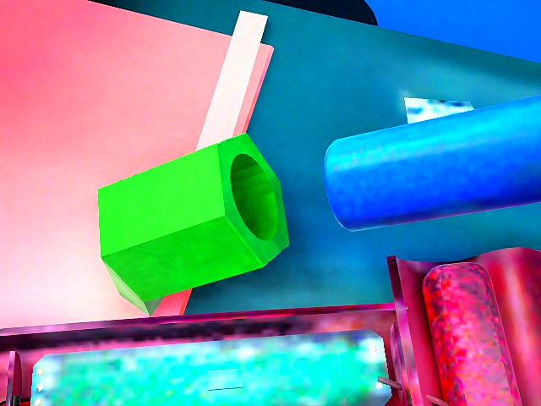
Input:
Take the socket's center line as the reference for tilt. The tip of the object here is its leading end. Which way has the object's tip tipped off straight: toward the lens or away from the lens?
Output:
Away from the lens, by 2°.
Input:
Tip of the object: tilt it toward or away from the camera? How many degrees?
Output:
Toward, 2°
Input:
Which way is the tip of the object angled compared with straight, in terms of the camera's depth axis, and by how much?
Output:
Away from the camera, 2°
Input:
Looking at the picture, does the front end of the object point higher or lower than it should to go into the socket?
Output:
higher
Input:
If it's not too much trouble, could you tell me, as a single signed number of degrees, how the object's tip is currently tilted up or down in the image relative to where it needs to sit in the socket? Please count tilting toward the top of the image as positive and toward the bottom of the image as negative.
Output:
+7°
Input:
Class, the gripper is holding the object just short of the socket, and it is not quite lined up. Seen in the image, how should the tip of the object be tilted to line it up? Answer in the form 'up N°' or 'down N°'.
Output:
down 7°
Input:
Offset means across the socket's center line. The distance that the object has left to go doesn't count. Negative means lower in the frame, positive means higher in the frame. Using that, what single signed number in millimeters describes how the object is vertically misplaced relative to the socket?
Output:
-4.7 mm
